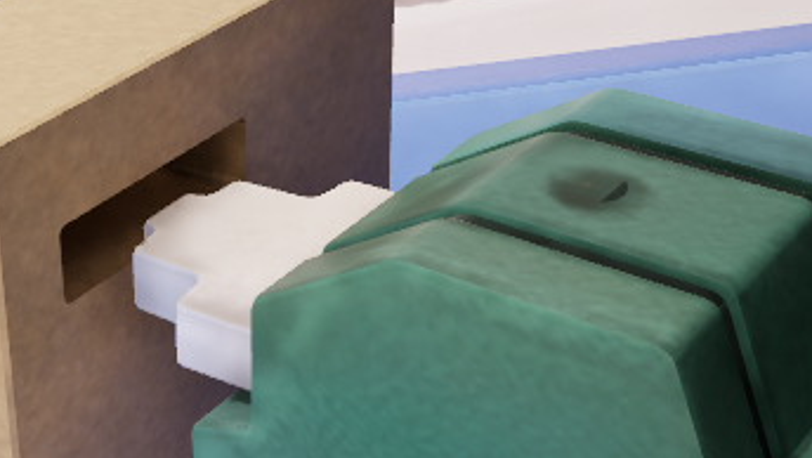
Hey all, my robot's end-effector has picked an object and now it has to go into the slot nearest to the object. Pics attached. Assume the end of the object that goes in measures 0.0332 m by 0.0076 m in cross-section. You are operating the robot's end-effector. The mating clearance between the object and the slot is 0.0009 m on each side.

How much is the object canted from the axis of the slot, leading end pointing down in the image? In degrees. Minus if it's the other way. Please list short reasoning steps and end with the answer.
Leading end at (164, 235)
50 mm back along its center line: (599, 374)
If it were straight, that would be at (605, 353)
The difference has a component of 22.1 px down in the image
At about 10.76 px/mm, that's 22.1 / 10.76 = 2.1 mm
Its rear end leans asin(2.1 / 50) = 2° that way, so its leading end points up in the image
Final answer: -2
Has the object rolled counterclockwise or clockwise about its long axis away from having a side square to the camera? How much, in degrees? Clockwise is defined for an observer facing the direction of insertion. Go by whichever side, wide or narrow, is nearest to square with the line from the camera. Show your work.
Across its leading end, its midline runs from (164, 205) to (165, 264)
Square to the camera, that would run from (175, 202) to (154, 267)
So it's rolled about 34° counterclockwise
Final answer: 34° counterclockwise
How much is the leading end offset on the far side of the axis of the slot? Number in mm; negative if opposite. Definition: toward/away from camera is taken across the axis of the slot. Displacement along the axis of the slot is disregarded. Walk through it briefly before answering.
Leading end at (164, 235), slot at (159, 206)
Gap along the axis ≈ 1.3 mm
Pushed straight in, it lands at (155, 232)
Its miss has a component of 3.2 px away from the camera
Scale that way ≈ 4.86 px/mm
Offset = 3.2 / 4.86 = 0.7 mm
Final answer: 0.7
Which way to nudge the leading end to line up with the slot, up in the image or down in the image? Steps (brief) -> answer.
Leading end at (164, 235), slot at (159, 206)
Gap along the axis ≈ 1.3 mm
Pushed straight in, it lands at (155, 232)
Its miss has a component of 25.9 px down in the image
Scale that way ≈ 8.95 px/mm
Offset = 25.9 / 8.95 = 2.9 mm
Final answer: up
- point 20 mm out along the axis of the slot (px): (315, 246)
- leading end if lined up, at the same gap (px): (168, 209)
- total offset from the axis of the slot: 3.0 mm
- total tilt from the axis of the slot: 2°
